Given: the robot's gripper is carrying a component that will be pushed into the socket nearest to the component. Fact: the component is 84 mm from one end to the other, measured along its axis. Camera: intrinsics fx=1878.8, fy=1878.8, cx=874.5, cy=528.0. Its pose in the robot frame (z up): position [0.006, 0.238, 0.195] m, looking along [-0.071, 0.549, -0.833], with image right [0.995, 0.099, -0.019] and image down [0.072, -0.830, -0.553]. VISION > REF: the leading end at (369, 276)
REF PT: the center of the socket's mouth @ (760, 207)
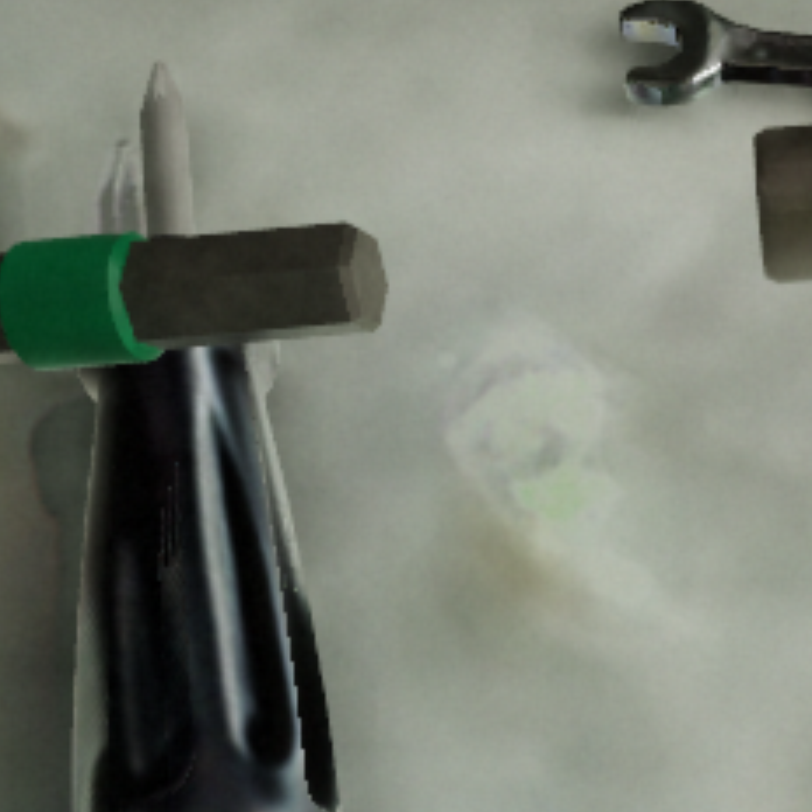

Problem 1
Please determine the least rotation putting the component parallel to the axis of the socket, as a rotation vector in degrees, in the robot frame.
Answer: [-1, 5, 4]
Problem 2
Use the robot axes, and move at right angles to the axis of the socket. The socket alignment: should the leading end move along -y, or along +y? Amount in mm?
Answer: +y, 3.8 mm
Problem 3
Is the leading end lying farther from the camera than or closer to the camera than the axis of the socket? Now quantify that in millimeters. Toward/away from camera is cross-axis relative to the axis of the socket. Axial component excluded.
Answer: Hard to tell from this view: probably between 6.0 mm closer and 23.0 mm farther. A closer look or another angle would help.
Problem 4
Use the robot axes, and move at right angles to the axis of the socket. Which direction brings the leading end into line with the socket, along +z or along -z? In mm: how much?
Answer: +z, 0.5 mm
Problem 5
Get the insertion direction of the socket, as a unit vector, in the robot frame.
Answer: [0.99, 0.17, 0.02]
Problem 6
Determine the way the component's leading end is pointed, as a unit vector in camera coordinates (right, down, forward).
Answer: [0.99, -0.07, -0.10]
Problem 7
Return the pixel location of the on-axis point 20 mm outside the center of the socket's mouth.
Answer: (510, 226)
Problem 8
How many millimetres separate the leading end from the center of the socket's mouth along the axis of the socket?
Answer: 31.1 mm
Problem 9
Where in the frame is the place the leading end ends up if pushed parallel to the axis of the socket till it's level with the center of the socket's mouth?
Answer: (762, 247)
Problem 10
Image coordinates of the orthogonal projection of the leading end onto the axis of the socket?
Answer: (372, 236)
